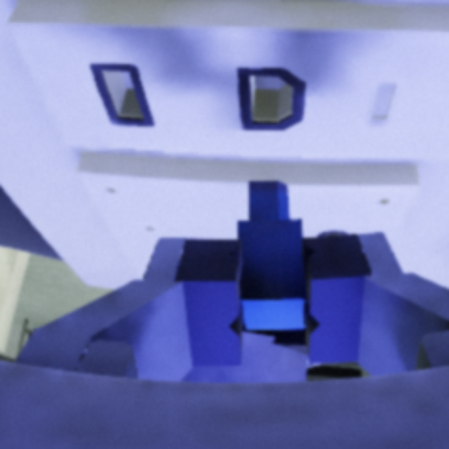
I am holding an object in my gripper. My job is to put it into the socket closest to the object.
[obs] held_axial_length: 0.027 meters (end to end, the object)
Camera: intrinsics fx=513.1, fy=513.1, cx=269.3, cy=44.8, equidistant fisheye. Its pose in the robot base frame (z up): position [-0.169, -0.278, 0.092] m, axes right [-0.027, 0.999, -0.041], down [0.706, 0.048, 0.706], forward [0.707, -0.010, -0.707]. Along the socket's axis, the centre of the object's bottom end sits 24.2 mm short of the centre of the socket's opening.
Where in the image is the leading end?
[269, 200]
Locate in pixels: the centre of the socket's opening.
[271, 101]
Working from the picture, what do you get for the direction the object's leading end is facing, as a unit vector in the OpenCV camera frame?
[-0.03, -0.68, 0.73]
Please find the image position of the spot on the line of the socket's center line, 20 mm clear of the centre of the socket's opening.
[268, 173]
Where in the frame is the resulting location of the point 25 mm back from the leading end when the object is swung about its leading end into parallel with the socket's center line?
[264, 308]
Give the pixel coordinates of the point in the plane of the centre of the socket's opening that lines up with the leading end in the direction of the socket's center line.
[273, 113]
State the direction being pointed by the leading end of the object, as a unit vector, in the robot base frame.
[0.03, -0.07, -1.00]
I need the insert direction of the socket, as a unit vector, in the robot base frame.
[0.00, 0.00, -1.00]
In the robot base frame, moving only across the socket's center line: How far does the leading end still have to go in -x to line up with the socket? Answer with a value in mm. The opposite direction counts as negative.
5
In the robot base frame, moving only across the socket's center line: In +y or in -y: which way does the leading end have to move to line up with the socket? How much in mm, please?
-y, 1 mm
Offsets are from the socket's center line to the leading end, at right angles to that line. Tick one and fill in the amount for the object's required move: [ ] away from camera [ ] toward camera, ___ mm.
Toward camera, 5 mm
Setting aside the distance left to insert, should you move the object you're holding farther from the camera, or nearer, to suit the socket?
Nearer
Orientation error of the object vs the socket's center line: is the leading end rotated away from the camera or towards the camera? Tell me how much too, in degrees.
away, 1.9 degrees
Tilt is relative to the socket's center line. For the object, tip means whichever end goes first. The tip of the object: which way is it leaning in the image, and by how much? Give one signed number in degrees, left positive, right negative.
4.1°
